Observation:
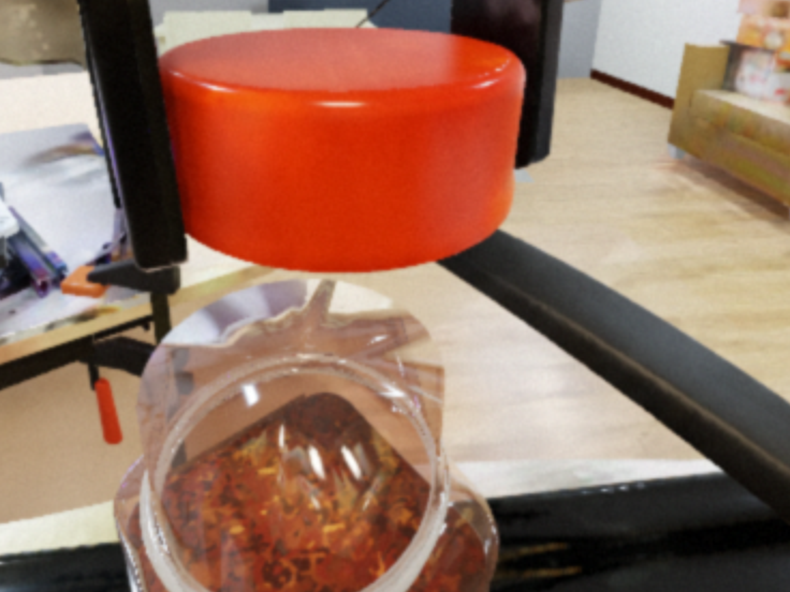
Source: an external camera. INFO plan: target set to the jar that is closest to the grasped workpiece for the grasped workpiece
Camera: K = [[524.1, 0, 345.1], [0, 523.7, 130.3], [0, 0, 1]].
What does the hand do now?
Move the grasped workpiece 8.3 mm left and 8.6 mm closer to the camera. Then slide it straight on.
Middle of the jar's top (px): (295, 362)
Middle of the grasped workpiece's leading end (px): (340, 178)
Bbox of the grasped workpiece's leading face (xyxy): [164, 125, 512, 276]
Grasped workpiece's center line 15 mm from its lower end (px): (340, 91)
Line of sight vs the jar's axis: 48°
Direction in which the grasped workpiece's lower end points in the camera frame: [0.00, 0.95, 0.32]
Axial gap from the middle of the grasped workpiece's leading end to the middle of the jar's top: 30.1 mm
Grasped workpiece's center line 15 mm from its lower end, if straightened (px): (339, 91)
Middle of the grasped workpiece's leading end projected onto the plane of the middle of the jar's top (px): (341, 326)
